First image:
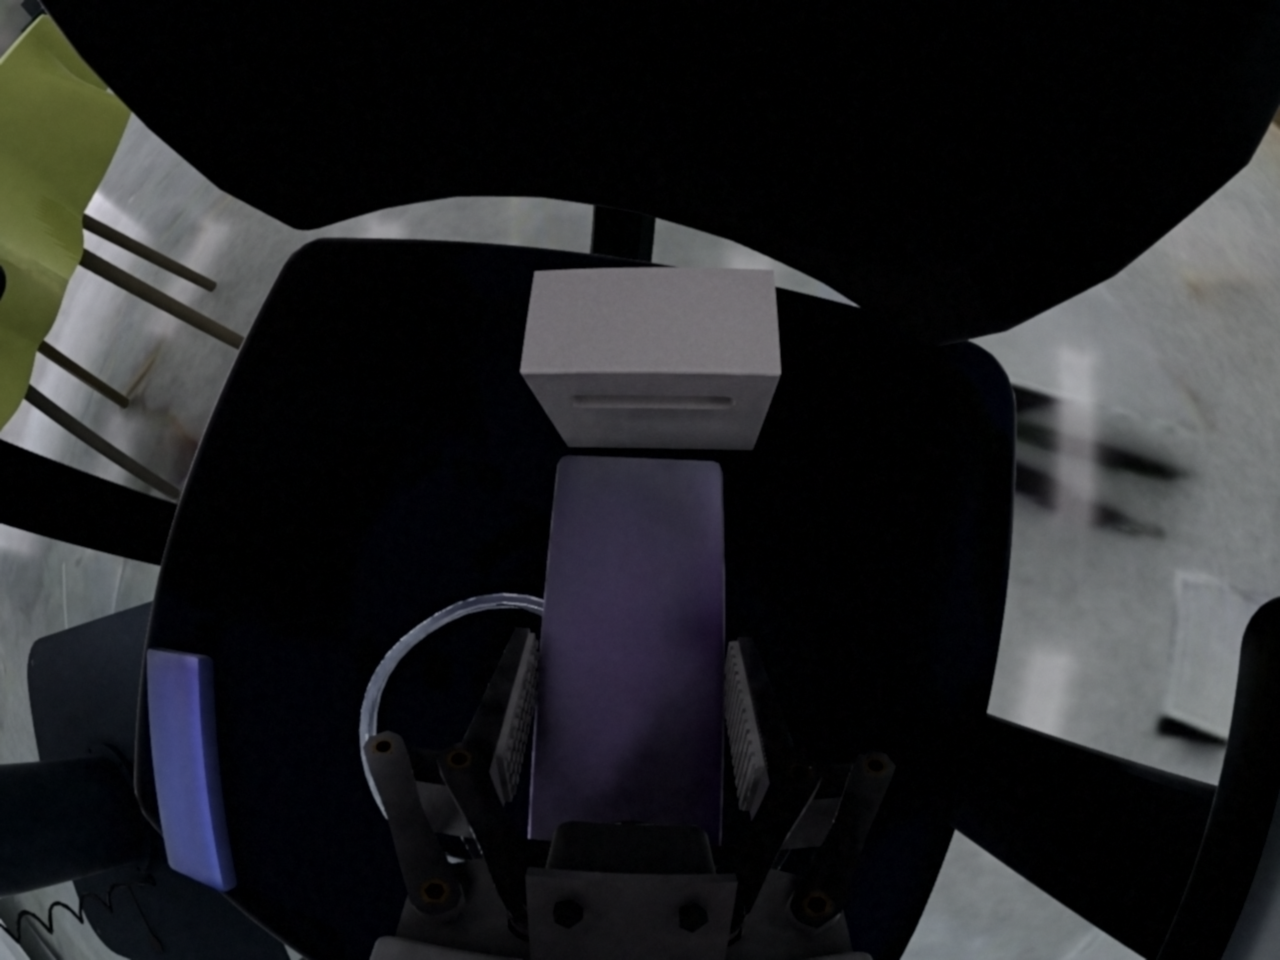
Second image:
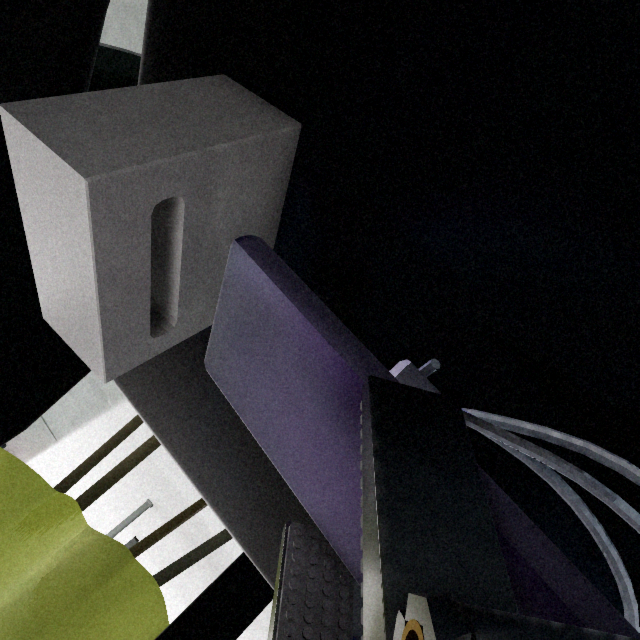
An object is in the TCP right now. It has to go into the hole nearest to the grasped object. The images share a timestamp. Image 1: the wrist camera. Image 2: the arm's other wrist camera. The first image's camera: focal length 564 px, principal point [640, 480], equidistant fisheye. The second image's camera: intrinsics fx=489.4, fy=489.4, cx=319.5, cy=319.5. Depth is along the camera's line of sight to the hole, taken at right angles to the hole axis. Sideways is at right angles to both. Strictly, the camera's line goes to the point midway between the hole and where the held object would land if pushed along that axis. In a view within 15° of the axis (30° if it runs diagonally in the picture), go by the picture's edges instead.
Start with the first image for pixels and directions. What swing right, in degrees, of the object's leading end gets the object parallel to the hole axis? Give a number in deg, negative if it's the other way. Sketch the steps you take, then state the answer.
Leading end at [640, 461]
50 mm back along its center line: [635, 587]
If it were straight, that would be at [634, 591]
The difference has a component of 0.4 px right
At about 2.77 px/mm, that's 0.4 / 2.77 = 0.1 mm
Its tail end leans asin(0.1 / 50) = 0° that way
Answer: 0

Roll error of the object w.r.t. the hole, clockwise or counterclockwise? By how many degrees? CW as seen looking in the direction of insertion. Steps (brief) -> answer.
Across its leading end, its midline runs from [562, 457] to [718, 464]
Matched to the hole, that would run from [563, 461] to [719, 461]
So it's rolled about 5° clockwise
Answer: Clockwise, 5°

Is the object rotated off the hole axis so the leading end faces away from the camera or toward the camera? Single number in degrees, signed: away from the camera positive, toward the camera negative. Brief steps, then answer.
If it were straight, the object would be seen about 74° from end-on
It's seen about 63° from end-on
Its tail end leans 74 - 63 = 11° toward the camera, so its leading end points away from the camera
Answer: 11

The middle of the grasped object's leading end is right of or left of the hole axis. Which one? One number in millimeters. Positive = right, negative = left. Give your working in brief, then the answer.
Leading end at [640, 461], hole at [650, 401]
Gap along the axis ≈ 20.2 mm
Pushed straight in, it lands at [642, 412]
Its miss has a component of 7.4 px left
Scale that way ≈ 2.58 px/mm
Offset = 7.4 / 2.58 = 2.9 mm
Answer: -2.9

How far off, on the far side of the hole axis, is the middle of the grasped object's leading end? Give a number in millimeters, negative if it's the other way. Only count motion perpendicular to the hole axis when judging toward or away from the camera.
11.1

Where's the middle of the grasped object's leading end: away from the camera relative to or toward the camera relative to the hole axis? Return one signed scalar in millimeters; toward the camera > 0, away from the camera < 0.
-11.1
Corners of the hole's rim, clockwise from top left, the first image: [564, 395], [736, 396], [733, 409], [570, 407]
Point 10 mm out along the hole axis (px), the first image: [649, 426]
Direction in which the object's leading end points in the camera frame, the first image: [0.04, -0.90, 0.43]
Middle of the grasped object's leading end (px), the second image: [226, 303]
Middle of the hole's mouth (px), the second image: [165, 274]
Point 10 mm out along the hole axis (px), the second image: [184, 291]
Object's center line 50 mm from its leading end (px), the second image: [308, 404]
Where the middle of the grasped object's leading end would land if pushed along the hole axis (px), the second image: [189, 271]
